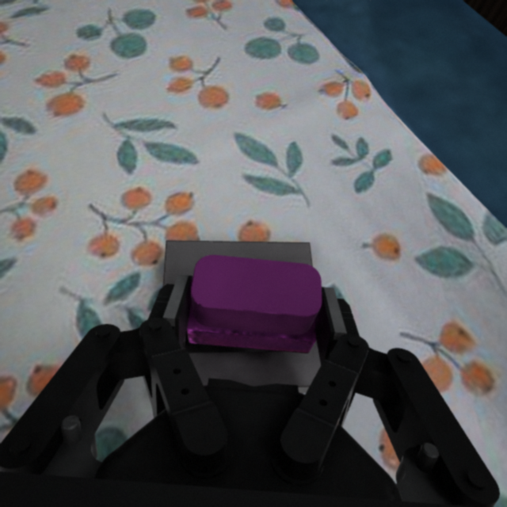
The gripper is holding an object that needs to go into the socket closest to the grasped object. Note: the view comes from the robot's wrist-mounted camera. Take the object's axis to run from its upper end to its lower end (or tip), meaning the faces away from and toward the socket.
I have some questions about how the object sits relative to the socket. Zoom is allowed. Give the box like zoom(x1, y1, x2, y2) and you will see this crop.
zoom(130, 230, 360, 460)
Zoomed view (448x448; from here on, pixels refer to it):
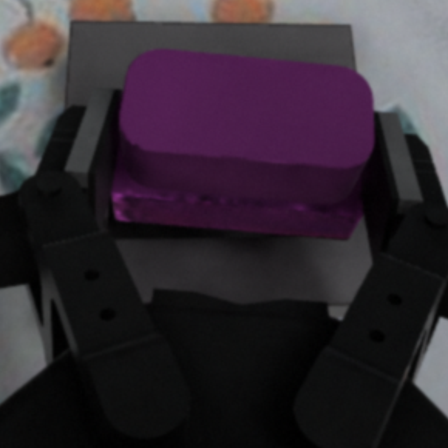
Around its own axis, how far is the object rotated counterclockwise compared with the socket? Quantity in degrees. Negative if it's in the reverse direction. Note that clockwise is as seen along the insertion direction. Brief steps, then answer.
Across its lower end, its midline runs from [122, 165] to [349, 186]
Matched to the socket, that would run from [121, 177] to [348, 174]
So it's rolled about 7° clockwise
Answer: -7
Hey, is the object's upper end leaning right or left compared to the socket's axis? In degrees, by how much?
Left, 3°
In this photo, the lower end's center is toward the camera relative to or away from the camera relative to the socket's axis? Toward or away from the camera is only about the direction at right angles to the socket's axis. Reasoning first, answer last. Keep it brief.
Lower end at [236, 175], socket at [219, 179]
Gap along the axis ≈ 13.9 mm
Pushed straight in, it lands at [231, 189]
Its miss has a component of 6.1 px toward the camera
Scale that way ≈ 3.25 px/mm
Offset = 6.1 / 3.25 = 1.9 mm
Answer: Toward
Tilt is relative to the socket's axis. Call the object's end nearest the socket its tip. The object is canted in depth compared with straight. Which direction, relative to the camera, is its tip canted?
Toward the camera
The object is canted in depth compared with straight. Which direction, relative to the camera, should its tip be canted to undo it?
Away from the camera
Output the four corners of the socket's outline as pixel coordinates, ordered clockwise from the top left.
[109, 125], [323, 125], [333, 235], [104, 239]
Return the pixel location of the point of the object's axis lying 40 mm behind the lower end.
[248, 108]
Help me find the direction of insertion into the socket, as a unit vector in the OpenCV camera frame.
[-0.10, 0.45, 0.89]
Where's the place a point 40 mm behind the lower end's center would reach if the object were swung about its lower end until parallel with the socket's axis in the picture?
[253, 124]
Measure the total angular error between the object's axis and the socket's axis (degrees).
6°
